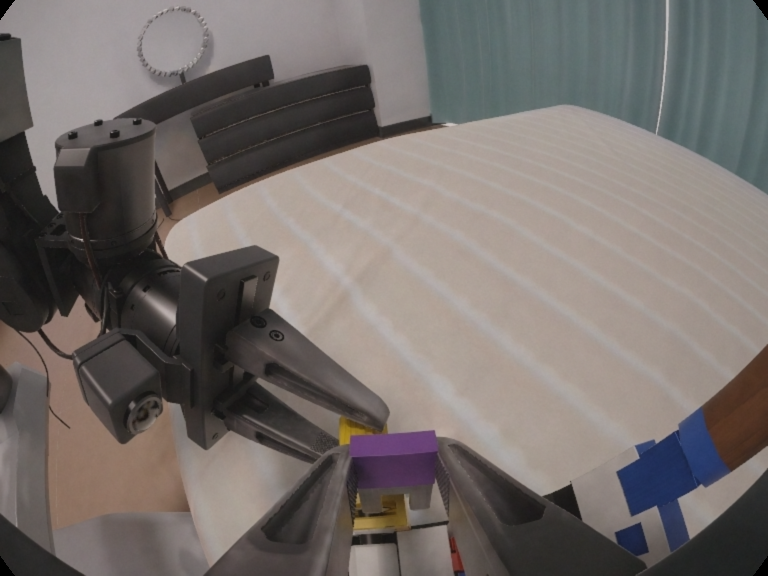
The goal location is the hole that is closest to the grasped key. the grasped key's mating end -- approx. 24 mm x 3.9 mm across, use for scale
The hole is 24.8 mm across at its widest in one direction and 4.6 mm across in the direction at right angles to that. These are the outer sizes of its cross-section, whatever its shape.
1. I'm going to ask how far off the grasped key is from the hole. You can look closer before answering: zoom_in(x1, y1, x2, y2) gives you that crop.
zoom_in(280, 366, 490, 576)
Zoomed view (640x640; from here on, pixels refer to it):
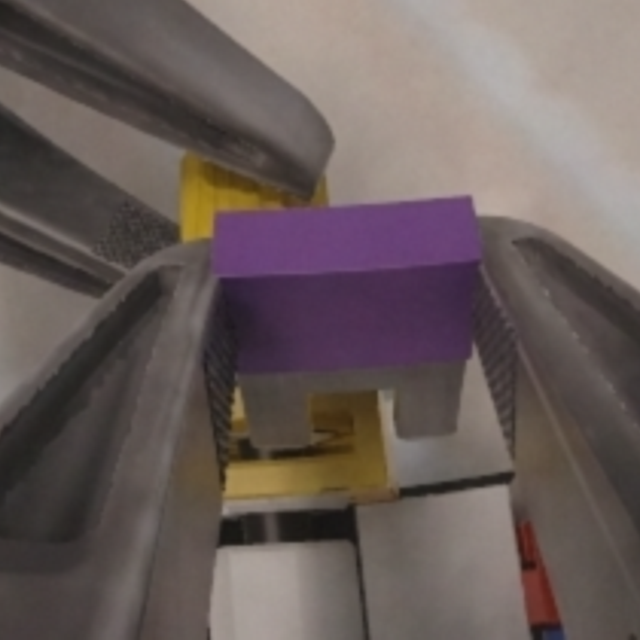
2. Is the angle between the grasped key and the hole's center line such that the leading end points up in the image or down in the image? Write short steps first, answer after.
Leading end at x=353, y=439
30 mm back along its center line: x=348, y=311
If it were straight, that would be at x=325, y=399
The difference has a component of 91.4 px up in the image
At about 9.64 px/mm, that's 91.4 / 9.64 = 9.5 mm
Its back end leans asin(9.5 / 30) = 18° that way, so its leading end points down in the image
=> down
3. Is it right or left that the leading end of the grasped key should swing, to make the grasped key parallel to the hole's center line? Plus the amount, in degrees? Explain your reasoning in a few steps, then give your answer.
Leading end at x=353, y=439
30 mm back along its center line: x=348, y=311
If it were straight, that would be at x=325, y=399
The difference has a component of 22.9 px right
At about 10.45 px/mm, that's 22.9 / 10.45 = 2.2 mm
Its back end leans asin(2.2 / 30) = 4° that way, so its leading end points left
=> right, 4°
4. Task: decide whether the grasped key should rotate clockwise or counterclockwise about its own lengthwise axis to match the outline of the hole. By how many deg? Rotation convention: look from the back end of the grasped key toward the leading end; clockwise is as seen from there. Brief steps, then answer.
Across its leading end, its midline runs from x=259, y=443 to x=446, y=431
Matched to the hole, that would run from x=259, y=445 to x=446, y=430
So it's rolled about 1° clockwise
=> counterclockwise, 1°
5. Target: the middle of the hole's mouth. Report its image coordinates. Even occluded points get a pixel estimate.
x=253, y=442
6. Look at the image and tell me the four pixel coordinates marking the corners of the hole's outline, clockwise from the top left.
x=155, y=424, x=350, y=410, x=355, y=457, x=157, y=470
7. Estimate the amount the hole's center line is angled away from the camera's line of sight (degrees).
13°
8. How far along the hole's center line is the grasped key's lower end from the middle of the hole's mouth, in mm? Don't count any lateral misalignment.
Hard to tell from nearly end-on: probably 1 to 15 mm. A look from the side would help.
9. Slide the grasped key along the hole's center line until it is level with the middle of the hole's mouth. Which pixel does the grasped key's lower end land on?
x=355, y=442
